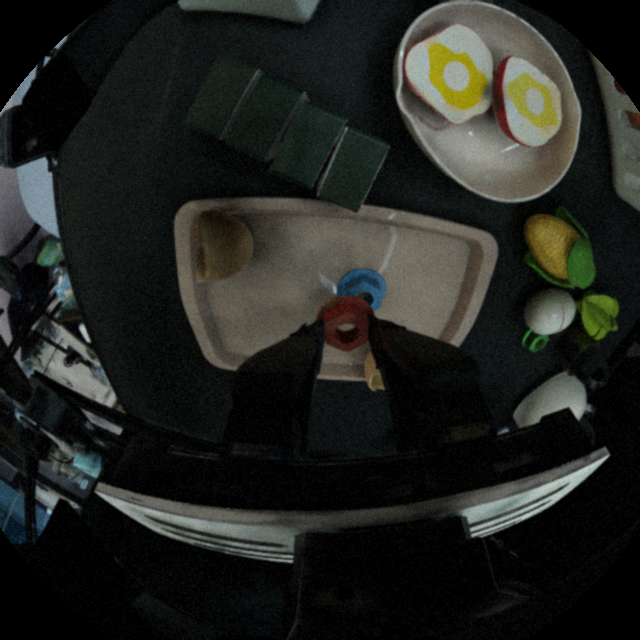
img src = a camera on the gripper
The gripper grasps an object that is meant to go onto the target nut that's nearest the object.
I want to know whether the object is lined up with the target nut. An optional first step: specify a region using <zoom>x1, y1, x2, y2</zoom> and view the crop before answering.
<zoom>270, 240, 390, 360</zoom>
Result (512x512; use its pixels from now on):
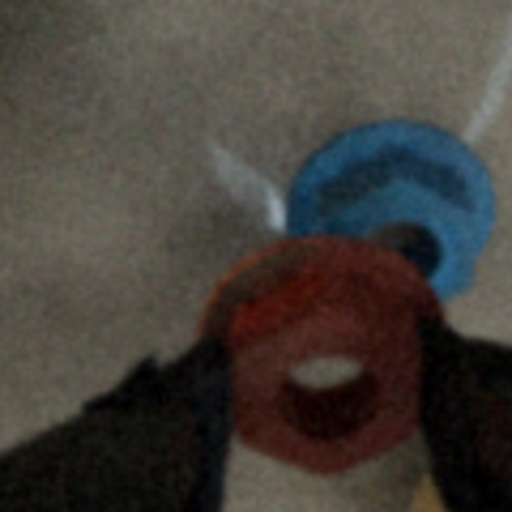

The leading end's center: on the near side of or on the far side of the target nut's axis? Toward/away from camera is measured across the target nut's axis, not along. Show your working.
Leading end at (322, 342), target nut at (399, 257)
Gap along the axis ≈ 21.8 mm
Pushed straight on, it lands at (313, 252)
Its miss has a component of 17.9 px to the near side
Scale that way ≈ 5.36 px/mm
Offset = 17.9 / 5.36 = 3.3 mm
Answer: near side

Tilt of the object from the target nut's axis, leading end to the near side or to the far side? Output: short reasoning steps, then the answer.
Leading end at (322, 342)
10 mm back along its center line: (326, 385)
If it were straight, that would be at (326, 391)
The difference has a component of 5.6 px to the near side
At about 5.78 px/mm, that's 5.6 / 5.78 = 1.0 mm
Its rear end leans asin(1.0 / 10) = 6° that way, so its leading end points to the far side
Answer: far side

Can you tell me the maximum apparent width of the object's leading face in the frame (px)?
251 px

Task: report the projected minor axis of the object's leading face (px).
209 px

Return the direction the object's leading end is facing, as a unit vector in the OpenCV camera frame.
[0.02, -0.55, 0.83]

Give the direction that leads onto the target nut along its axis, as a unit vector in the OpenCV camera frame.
[0.02, -0.63, 0.78]

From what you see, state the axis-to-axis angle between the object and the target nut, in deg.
6°
